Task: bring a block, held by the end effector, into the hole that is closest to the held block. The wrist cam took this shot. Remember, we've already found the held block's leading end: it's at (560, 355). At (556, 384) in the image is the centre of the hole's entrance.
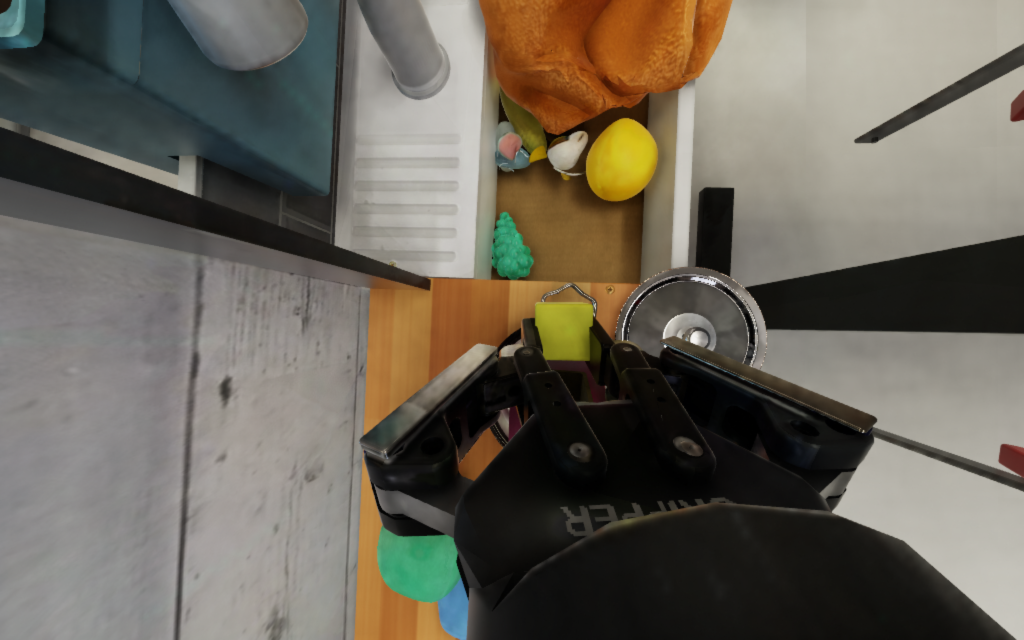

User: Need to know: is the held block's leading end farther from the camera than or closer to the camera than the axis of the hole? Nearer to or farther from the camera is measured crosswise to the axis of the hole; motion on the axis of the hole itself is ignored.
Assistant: Farther

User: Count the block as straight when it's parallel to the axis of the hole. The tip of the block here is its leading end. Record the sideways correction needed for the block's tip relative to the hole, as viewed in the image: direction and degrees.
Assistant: Left, 3°

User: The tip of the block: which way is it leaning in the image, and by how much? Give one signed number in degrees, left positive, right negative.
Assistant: -3°

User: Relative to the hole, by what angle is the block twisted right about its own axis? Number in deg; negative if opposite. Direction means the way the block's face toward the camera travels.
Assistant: 2

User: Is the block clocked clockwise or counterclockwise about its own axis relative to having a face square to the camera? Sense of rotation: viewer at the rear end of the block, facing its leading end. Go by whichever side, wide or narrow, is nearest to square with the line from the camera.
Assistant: Counterclockwise

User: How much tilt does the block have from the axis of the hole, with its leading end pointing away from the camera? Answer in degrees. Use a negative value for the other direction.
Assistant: -11

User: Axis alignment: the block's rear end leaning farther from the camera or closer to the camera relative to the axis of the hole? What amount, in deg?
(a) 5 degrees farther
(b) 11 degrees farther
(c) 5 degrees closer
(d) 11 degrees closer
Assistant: b

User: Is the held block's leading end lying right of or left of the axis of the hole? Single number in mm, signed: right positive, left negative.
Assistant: 1.5

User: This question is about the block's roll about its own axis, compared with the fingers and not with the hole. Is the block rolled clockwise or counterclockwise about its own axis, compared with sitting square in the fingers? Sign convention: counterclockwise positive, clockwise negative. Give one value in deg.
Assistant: -6

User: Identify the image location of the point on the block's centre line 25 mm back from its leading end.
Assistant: (561, 310)

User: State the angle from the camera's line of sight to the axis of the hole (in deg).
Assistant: 62 degrees

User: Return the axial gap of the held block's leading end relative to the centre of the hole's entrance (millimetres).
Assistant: 14.2 mm

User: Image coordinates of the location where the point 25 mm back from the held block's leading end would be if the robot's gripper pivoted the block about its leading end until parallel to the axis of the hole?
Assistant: (564, 311)

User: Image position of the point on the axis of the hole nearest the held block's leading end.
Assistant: (557, 360)

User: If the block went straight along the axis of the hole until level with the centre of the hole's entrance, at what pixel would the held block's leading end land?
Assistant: (559, 378)
